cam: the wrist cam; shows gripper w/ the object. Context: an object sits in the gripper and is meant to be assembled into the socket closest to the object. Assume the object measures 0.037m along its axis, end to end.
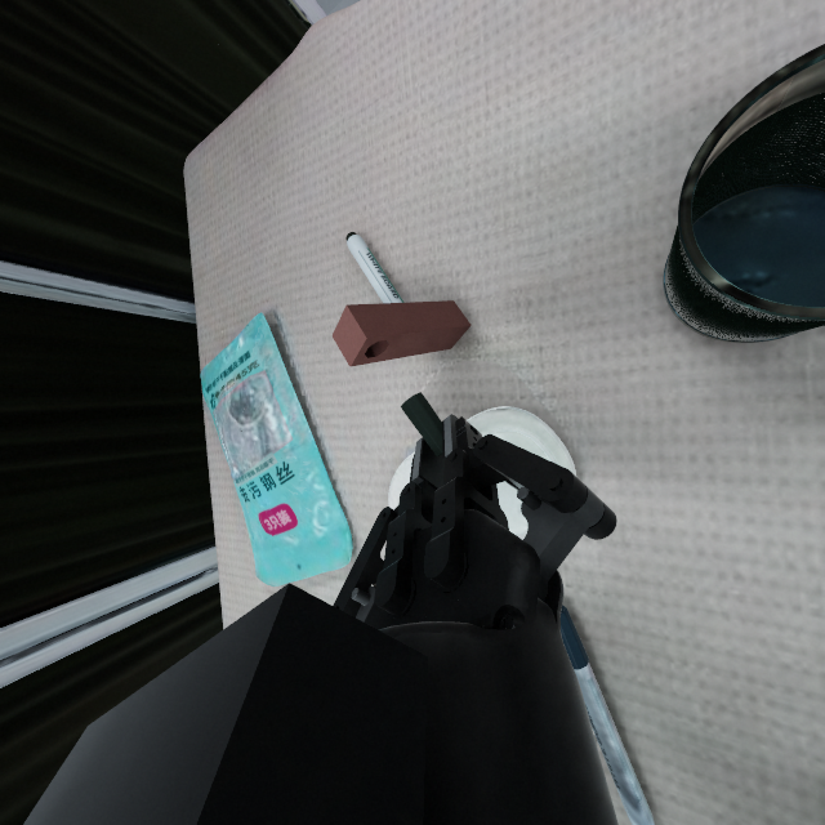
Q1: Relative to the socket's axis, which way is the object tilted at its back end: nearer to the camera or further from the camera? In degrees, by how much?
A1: Further, 5.3°
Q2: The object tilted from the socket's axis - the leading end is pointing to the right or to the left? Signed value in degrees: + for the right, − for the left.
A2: -3.6
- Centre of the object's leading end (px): (411, 399)
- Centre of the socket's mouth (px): (376, 349)
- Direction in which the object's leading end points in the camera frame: [-0.57, -0.80, 0.17]
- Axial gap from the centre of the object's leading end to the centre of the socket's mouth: 40.4 mm
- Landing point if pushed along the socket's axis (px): (378, 347)
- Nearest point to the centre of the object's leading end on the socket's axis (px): (409, 401)
